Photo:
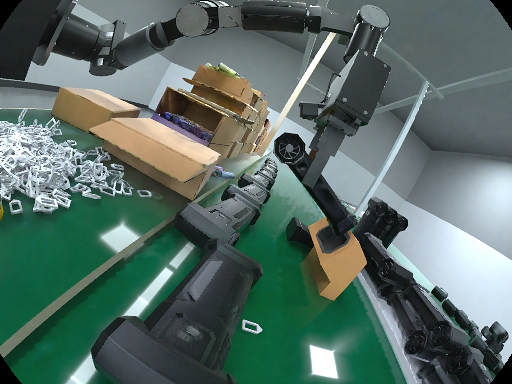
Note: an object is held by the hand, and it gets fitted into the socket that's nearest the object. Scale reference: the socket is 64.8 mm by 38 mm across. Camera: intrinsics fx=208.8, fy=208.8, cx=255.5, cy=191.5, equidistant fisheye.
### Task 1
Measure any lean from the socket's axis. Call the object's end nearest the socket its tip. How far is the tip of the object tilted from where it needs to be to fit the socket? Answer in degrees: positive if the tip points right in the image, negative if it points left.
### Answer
+8°
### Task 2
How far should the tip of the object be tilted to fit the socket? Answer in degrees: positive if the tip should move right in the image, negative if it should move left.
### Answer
-8°
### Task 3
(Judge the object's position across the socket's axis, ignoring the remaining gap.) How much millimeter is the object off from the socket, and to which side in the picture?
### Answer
23.0 mm to the right
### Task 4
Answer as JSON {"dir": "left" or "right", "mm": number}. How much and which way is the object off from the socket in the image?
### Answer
{"dir": "right", "mm": 23.0}
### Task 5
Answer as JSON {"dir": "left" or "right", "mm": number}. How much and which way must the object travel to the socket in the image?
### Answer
{"dir": "left", "mm": 23.0}
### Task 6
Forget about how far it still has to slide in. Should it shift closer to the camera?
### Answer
Yes
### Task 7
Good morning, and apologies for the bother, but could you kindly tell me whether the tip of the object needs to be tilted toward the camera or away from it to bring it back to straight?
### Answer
Away
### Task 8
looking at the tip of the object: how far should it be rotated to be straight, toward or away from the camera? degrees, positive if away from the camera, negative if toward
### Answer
+3°
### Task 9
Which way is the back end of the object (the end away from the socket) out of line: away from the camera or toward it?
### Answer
Away from the camera
